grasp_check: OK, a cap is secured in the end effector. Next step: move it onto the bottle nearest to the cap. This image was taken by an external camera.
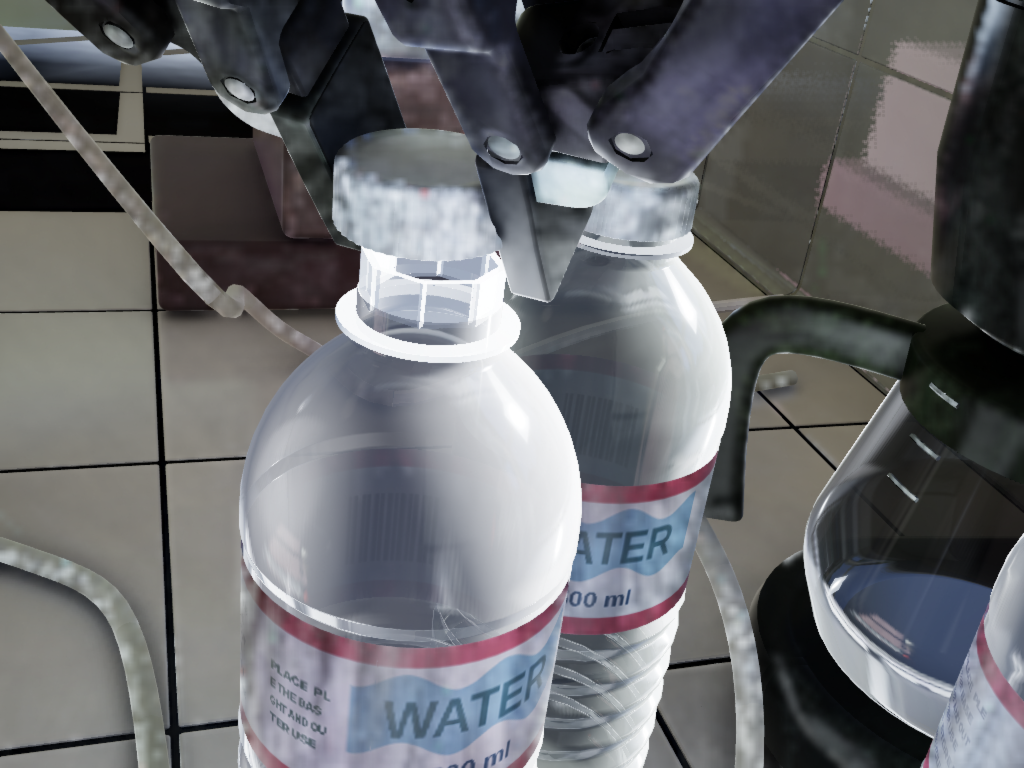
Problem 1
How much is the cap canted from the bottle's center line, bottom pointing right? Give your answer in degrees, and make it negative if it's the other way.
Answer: 1
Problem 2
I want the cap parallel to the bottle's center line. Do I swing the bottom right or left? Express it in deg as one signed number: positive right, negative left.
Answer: -1
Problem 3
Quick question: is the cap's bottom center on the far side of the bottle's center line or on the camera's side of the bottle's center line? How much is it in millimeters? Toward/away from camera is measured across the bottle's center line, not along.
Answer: Camera's side, 3 mm
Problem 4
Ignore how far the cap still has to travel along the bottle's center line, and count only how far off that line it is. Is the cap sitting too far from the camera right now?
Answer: No
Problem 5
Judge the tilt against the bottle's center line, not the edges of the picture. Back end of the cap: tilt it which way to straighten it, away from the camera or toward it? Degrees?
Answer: Away from the camera, 3°
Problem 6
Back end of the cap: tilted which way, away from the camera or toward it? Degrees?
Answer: Toward the camera, 3°
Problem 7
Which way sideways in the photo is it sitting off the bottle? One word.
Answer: left
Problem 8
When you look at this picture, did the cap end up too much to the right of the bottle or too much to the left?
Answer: left
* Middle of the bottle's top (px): (434, 256)
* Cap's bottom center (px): (425, 223)
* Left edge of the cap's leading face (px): (332, 215)
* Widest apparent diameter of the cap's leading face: 185 px
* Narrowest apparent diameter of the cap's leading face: 72 px
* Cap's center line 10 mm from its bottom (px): (429, 164)
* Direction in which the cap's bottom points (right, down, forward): [-0.10, 0.85, 0.51]
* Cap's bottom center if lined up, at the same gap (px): (437, 217)
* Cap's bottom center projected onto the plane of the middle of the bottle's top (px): (422, 262)
